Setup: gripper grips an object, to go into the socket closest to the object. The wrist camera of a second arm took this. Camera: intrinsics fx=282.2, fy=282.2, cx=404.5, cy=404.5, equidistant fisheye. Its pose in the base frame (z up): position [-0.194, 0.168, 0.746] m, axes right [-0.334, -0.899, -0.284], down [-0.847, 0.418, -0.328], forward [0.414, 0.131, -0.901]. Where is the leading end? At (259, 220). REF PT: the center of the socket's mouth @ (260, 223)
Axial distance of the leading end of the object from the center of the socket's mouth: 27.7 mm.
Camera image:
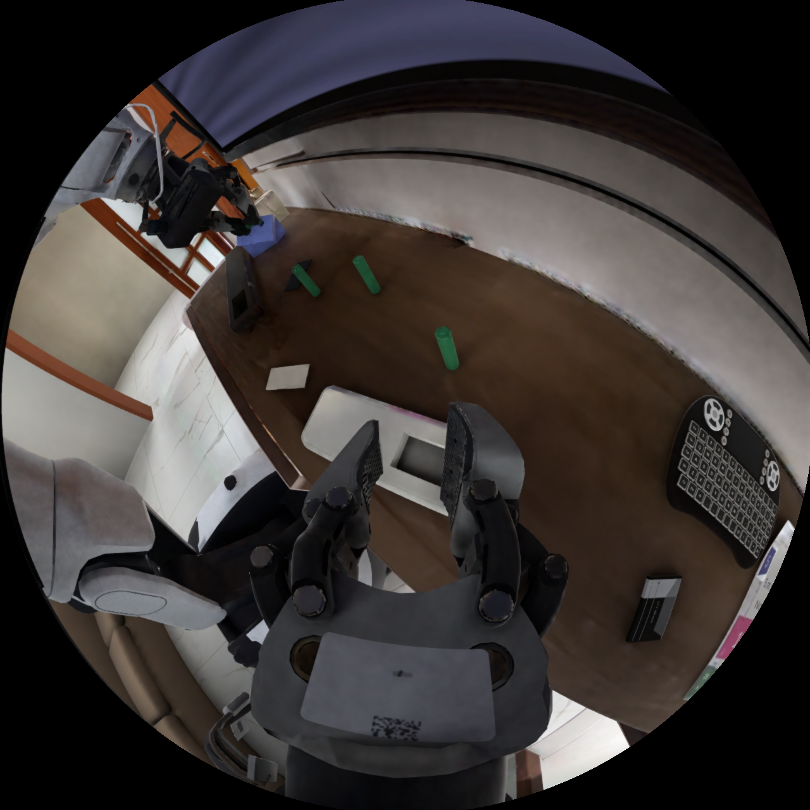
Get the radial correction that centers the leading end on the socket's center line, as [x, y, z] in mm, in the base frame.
[-0.5, 2.9, 0.0]
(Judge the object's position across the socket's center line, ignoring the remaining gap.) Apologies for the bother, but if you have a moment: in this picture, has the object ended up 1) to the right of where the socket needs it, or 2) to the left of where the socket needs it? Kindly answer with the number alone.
1
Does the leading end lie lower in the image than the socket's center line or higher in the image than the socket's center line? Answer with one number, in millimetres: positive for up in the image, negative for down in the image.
1.5
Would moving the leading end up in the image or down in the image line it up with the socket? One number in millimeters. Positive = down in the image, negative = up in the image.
1.5
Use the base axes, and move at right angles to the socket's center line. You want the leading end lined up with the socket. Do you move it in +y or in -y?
+y
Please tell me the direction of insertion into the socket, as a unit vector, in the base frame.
[0.89, 0.17, -0.43]
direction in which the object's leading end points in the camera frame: [-0.16, -0.67, 0.72]
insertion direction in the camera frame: [-0.32, -0.54, 0.78]
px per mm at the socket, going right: 0.7
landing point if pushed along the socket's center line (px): (261, 221)
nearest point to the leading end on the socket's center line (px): (257, 222)
